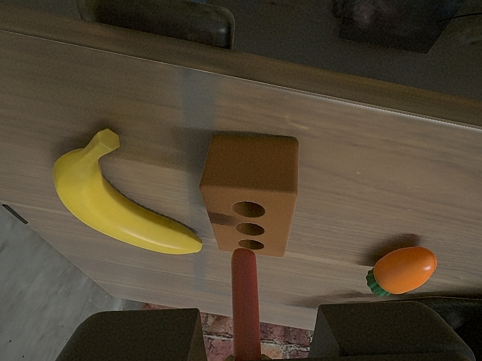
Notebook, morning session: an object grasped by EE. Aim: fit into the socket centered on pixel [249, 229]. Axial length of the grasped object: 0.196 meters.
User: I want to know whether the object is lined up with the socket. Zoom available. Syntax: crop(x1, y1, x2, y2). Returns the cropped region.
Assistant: crop(140, 131, 370, 361)
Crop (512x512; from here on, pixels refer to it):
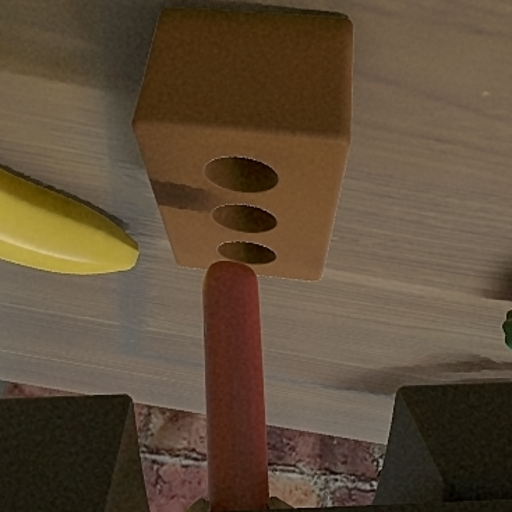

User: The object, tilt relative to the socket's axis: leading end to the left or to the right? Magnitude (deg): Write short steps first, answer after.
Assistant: Leading end at [229, 265]
50 mm back along its center line: [220, 471]
If it were straight, that would be at [201, 471]
The difference has a component of 18.8 px to the right
At about 4.38 px/mm, that's 18.8 / 4.38 = 4.3 mm
Its rear end leans asin(4.3 / 50) = 5° that way, so its leading end points to the left
So: left, 5°

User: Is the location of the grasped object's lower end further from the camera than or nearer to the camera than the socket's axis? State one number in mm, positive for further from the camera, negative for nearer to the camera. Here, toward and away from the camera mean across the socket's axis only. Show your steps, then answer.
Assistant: Leading end at [229, 265], socket at [243, 219]
Gap along the axis ≈ 18.8 mm
Pushed straight in, it lands at [237, 203]
Its miss has a component of 14.4 px nearer to the camera
Scale that way ≈ 1.44 px/mm
Offset = 14.4 / 1.44 = 10.0 mm
So: -10.0

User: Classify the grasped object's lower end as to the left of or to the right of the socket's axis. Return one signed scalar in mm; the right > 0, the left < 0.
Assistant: -2.4

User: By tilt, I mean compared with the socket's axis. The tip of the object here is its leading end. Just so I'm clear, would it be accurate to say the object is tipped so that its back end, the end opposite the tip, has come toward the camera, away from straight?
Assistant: Yes
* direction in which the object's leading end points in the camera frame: [0.04, -0.77, 0.63]
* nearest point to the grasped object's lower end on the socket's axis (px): [236, 278]
